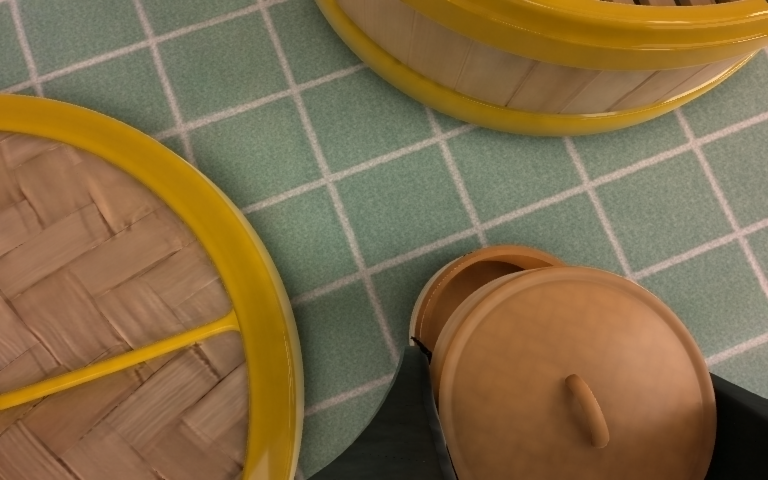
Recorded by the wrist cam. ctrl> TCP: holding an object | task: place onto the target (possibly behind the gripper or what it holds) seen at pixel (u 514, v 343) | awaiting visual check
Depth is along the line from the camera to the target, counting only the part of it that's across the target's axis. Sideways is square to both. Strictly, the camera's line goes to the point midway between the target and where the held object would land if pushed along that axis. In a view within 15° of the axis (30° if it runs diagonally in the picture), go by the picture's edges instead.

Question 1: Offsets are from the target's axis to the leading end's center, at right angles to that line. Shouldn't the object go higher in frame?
Yes
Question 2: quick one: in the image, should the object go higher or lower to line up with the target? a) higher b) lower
a
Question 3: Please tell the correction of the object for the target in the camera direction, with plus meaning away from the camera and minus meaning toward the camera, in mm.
-5.3 mm
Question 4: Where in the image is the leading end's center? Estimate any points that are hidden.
[546, 387]
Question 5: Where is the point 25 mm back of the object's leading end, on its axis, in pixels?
[594, 415]
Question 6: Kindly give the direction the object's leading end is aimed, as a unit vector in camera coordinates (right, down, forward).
[0.00, 0.12, 0.99]
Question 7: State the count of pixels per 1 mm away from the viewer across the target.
3.3
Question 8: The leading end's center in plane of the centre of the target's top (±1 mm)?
No
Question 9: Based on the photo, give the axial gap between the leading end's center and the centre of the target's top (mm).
19.3 mm
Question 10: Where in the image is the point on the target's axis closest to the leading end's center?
[538, 351]
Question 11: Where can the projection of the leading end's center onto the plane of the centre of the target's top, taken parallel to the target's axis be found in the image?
[521, 374]
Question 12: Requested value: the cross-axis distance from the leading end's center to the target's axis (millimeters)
9.3 mm
